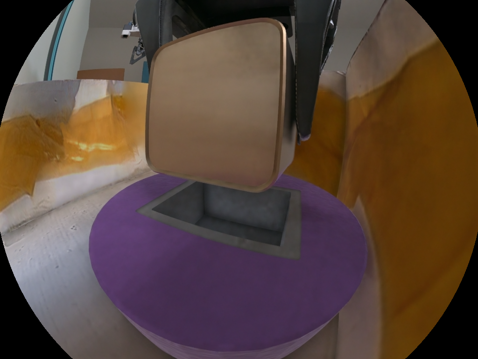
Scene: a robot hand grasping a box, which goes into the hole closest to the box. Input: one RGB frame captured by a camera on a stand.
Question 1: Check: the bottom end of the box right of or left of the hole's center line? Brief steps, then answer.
Lower end at (226, 170), hole at (229, 200)
Gap along the axis ≈ 12.2 mm
Pushed straight in, it lands at (225, 199)
Its miss has a component of 4.8 px left
Scale that way ≈ 2.47 px/mm
Offset = 4.8 / 2.47 = 1.9 mm
=> Left
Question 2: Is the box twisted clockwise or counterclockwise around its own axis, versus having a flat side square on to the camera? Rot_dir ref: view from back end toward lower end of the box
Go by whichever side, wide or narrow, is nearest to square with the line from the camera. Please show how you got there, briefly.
Across its lower end, its midline runs from (184, 164) to (280, 179)
Square to the camera, that would run from (172, 168) to (279, 172)
So it's rolled about 27° clockwise
=> Clockwise
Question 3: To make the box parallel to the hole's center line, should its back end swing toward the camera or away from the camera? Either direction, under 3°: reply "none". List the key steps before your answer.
Lower end at (226, 170)
30 mm back along its center line: (230, 91)
If it were straight, that would be at (229, 90)
The difference has a component of 1.0 px away from the camera
At about 0.48 px/mm, that's 1.0 / 0.48 = 2.1 mm
Its back end leans asin(2.1 / 30) = 4° that way, so its lower end points toward the camera
=> Toward
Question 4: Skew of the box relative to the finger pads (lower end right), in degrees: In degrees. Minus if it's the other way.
-1
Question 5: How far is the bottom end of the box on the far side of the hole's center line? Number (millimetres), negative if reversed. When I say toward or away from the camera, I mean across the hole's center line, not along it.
1.2
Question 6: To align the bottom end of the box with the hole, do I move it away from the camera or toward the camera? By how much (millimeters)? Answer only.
Toward, 1.2 mm
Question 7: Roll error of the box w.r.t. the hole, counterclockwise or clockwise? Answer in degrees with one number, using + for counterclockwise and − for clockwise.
-5
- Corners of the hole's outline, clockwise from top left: (150, 209), (203, 177), (291, 191), (284, 247)
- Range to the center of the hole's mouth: 6.8 cm
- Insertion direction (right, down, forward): [-0.06, 0.94, 0.33]
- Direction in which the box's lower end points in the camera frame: [-0.06, 0.96, 0.26]
